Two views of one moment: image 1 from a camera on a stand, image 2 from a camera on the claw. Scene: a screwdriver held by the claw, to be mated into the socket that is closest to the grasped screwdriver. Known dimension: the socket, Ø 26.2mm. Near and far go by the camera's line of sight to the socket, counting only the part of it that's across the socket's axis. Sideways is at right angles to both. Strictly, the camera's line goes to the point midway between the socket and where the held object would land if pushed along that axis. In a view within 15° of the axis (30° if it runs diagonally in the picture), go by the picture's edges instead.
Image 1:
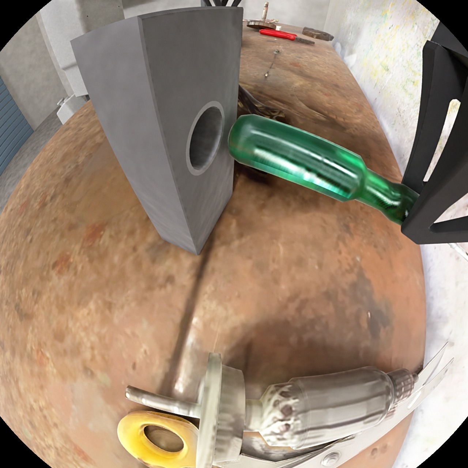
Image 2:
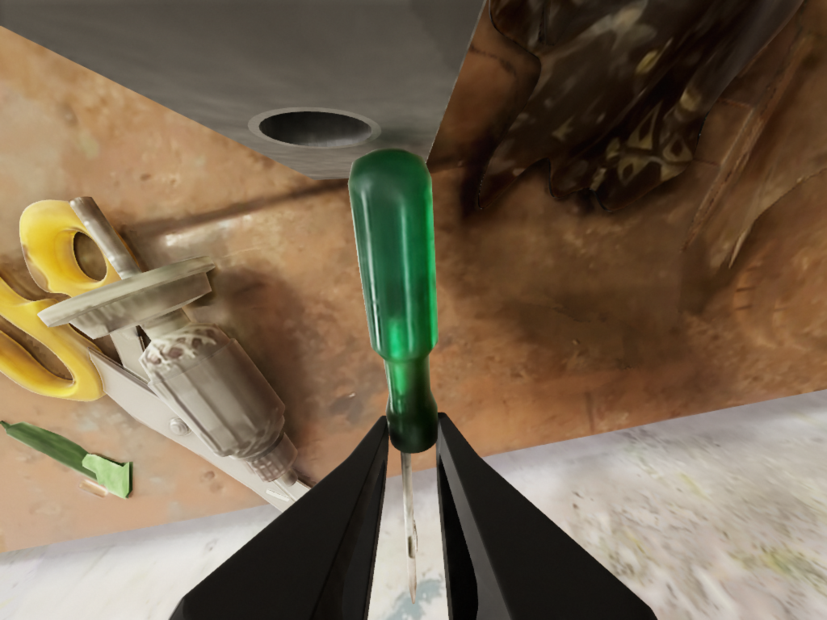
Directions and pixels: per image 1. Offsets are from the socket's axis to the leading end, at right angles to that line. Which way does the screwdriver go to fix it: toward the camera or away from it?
Toward the camera, 17.0 mm.

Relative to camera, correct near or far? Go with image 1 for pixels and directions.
Near

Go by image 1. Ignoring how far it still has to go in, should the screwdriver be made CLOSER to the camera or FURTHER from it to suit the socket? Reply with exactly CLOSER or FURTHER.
CLOSER

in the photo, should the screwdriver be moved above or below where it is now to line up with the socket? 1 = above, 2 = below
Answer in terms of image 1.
2

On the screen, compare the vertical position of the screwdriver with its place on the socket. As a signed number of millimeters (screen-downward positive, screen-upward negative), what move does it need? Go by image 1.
+4.6 mm

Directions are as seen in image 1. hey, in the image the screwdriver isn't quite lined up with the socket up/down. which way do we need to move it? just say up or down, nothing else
down
